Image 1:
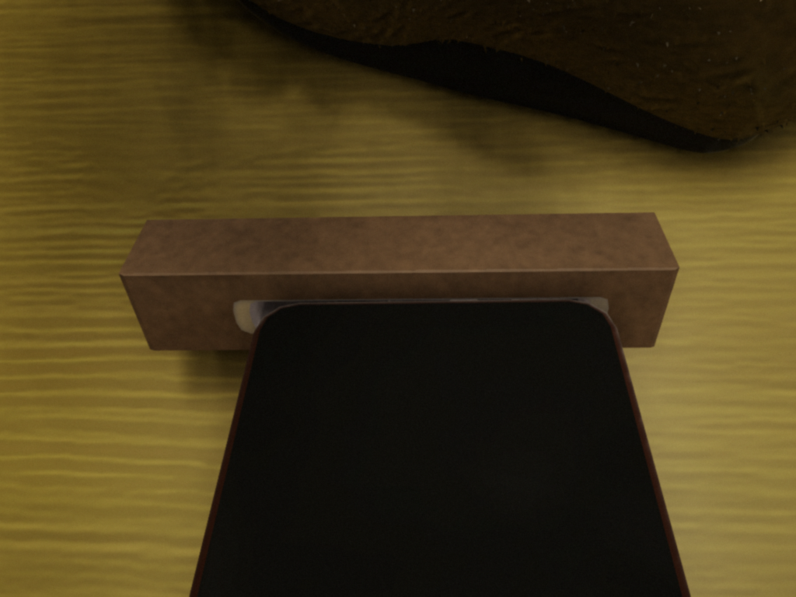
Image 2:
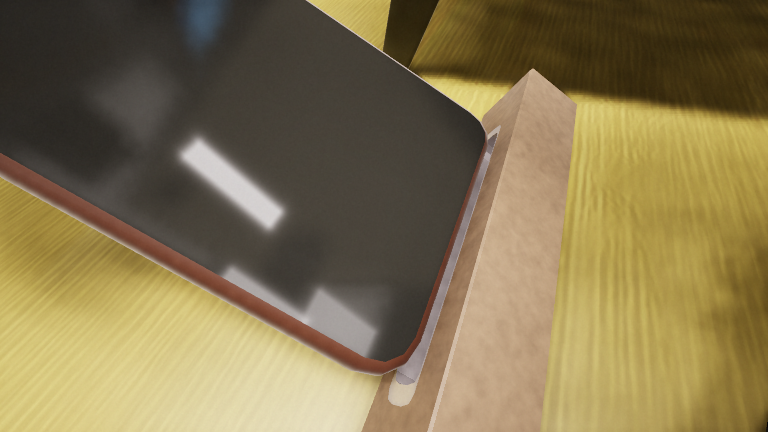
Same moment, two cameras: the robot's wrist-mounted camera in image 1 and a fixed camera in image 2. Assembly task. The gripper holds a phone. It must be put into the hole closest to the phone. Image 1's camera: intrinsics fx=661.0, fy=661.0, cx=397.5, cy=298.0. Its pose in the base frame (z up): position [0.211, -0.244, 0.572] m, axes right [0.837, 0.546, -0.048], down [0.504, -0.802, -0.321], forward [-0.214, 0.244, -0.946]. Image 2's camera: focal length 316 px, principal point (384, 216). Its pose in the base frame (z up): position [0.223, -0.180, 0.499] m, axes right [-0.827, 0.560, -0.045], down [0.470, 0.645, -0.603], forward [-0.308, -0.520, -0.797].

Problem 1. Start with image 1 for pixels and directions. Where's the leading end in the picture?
(432, 310)
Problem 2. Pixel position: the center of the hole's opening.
(418, 316)
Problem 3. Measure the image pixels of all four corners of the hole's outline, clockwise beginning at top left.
(246, 301), (593, 298), (587, 330), (254, 332)
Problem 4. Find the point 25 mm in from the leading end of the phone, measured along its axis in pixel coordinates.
(433, 406)
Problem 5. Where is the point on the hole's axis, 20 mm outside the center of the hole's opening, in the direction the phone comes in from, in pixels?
(418, 385)
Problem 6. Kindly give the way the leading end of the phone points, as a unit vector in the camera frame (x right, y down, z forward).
[0.03, -0.71, 0.70]
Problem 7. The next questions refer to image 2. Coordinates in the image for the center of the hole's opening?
(456, 230)
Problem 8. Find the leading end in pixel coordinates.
(455, 230)
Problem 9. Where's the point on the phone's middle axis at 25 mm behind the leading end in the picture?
(364, 172)
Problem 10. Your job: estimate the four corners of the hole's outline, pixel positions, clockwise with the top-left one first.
(478, 147), (498, 130), (415, 386), (392, 383)
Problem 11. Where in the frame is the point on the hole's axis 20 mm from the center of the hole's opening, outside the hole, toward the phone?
(391, 186)
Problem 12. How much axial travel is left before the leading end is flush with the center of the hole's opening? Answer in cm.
0.23 cm
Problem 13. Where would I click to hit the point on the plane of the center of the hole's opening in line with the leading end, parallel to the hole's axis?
(462, 235)
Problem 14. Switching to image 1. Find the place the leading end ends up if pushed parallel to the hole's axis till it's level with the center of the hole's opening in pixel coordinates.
(432, 303)
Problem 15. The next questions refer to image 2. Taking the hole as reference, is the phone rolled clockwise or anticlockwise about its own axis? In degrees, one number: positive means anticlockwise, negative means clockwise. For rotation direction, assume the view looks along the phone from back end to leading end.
+1
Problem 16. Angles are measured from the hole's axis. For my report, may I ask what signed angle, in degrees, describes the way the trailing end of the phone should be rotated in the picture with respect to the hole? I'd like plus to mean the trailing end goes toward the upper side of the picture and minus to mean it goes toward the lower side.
+2°
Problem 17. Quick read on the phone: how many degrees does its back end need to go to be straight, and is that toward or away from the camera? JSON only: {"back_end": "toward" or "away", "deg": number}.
{"back_end": "toward", "deg": 3}
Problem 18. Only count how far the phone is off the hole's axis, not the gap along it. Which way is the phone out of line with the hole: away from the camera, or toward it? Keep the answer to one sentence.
It is out of line toward the camera.
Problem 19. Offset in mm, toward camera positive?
4.9 mm
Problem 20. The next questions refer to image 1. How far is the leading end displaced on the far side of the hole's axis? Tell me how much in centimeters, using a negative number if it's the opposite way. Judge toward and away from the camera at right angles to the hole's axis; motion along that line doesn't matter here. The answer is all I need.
-0.38
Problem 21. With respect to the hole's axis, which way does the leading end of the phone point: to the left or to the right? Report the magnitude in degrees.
0°
